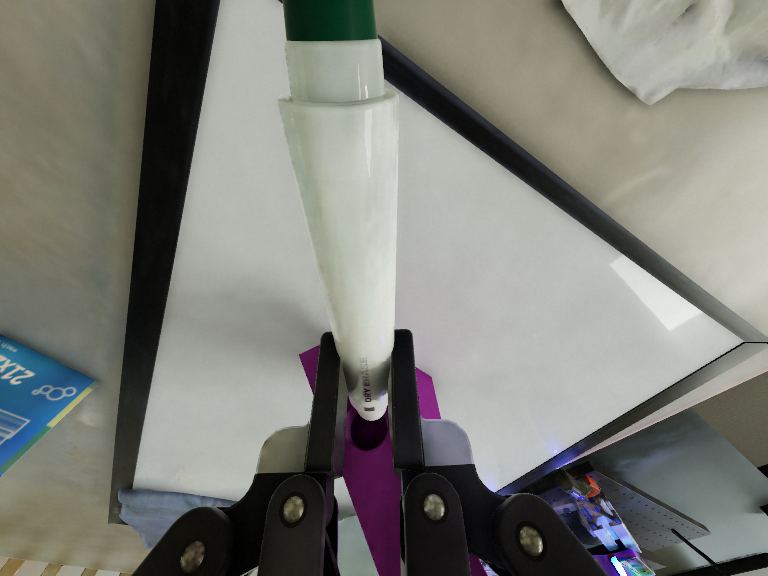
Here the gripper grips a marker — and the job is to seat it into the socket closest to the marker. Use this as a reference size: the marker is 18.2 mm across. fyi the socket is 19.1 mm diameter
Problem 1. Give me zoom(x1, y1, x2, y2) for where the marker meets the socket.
zoom(290, 330, 470, 510)
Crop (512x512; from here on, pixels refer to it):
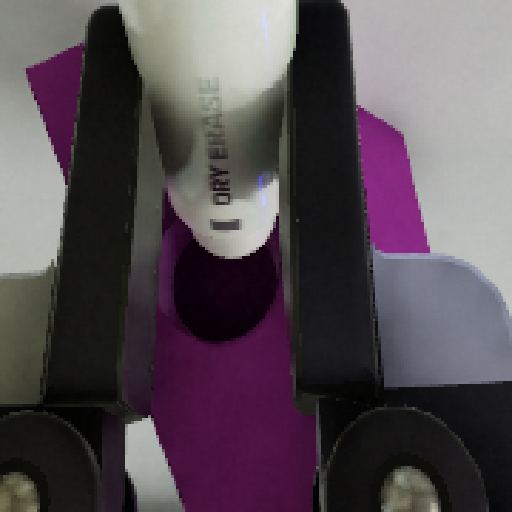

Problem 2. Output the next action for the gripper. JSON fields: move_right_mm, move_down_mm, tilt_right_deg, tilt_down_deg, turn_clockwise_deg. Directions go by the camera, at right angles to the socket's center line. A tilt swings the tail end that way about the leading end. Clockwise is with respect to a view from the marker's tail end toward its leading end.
{"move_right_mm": -2.3, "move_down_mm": 7.3, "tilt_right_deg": 1, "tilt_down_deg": 13, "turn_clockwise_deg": 0}
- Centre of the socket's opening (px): (216, 269)
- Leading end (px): (232, 215)
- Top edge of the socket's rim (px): (218, 201)
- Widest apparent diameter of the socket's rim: 142 px
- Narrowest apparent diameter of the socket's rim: 126 px
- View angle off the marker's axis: 22°
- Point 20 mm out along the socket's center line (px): (207, 254)
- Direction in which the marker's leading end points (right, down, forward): [0.01, 0.71, 0.70]
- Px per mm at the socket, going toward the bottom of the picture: 7.4

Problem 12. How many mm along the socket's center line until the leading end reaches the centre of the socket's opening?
Unclear when looking along the axis: probably 0 to 7 mm. A side view would settle it.
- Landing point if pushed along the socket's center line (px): (233, 216)
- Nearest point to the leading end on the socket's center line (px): (216, 268)
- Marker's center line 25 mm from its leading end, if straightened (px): (225, 184)
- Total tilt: 13°
